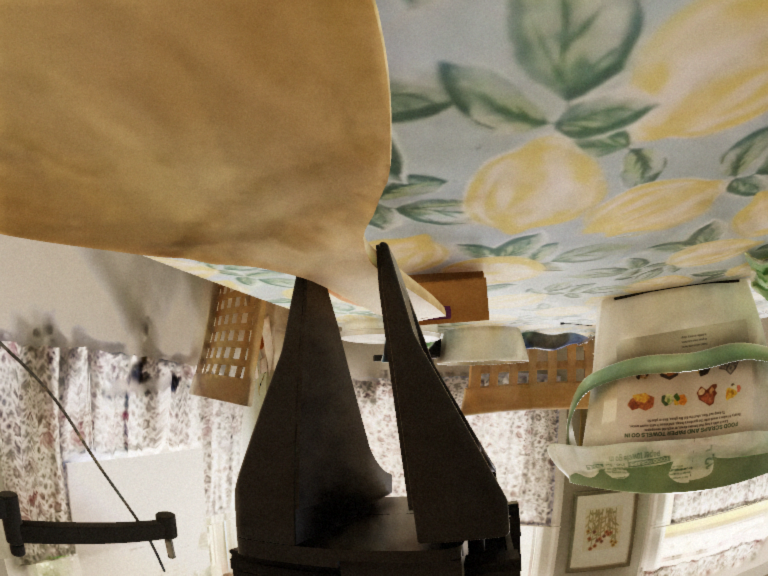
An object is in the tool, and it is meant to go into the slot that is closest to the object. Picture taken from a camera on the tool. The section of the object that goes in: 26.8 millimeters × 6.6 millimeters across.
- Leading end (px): [427, 315]
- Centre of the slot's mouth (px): [425, 313]
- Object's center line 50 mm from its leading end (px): [412, 308]
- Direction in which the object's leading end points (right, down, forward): [0.27, 0.15, 0.95]
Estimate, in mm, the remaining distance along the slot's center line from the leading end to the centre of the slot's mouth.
Unclear when looking along the axis: probably 3 to 30 mm. A look from the side would settle it.
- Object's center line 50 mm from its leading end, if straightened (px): [418, 318]
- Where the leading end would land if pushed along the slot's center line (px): [428, 314]
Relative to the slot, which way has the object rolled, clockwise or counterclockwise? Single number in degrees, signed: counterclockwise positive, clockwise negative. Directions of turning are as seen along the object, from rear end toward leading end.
+7
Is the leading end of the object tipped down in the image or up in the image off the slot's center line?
Down
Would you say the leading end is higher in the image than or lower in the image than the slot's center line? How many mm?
Lower, 0.8 mm
